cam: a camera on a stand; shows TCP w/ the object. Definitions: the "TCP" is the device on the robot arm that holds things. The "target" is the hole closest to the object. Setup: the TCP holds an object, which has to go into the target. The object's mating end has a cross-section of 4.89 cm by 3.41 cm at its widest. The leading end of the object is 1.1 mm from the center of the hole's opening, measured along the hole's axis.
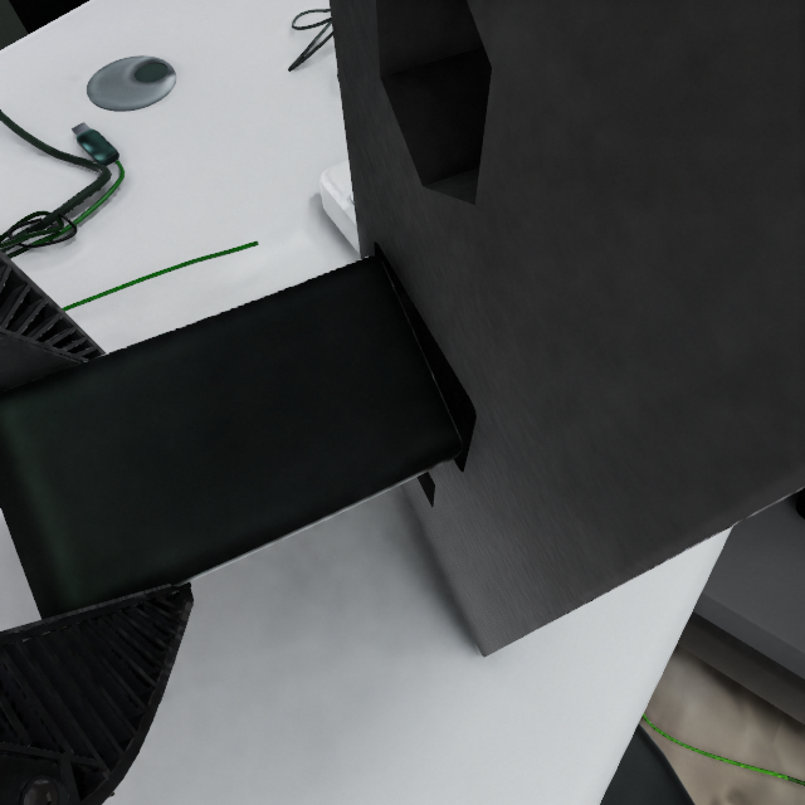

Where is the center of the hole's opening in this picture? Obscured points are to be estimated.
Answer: [419, 360]
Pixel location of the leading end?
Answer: [413, 364]
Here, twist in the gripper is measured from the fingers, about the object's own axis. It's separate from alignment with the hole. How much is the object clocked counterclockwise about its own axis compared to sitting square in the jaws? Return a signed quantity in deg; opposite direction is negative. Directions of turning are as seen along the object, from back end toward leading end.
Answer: -8
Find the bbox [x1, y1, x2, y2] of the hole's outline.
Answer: [373, 235, 477, 476]
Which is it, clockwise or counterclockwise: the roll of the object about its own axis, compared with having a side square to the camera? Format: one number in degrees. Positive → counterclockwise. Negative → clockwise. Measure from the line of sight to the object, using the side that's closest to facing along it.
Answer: 8
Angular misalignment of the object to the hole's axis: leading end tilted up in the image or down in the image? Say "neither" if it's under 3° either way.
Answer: neither
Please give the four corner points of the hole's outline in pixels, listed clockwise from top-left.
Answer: [373, 235], [477, 411], [463, 476], [381, 327]
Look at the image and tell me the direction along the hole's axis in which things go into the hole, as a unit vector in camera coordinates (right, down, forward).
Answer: [0.91, -0.38, 0.18]
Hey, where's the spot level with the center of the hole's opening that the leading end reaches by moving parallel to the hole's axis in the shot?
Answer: [417, 362]
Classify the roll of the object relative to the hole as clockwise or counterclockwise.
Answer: clockwise
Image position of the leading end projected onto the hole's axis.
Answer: [415, 362]
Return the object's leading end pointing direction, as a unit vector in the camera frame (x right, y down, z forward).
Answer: [0.91, -0.38, 0.18]
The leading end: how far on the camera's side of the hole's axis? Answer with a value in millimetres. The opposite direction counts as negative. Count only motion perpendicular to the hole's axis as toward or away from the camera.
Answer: -3.0
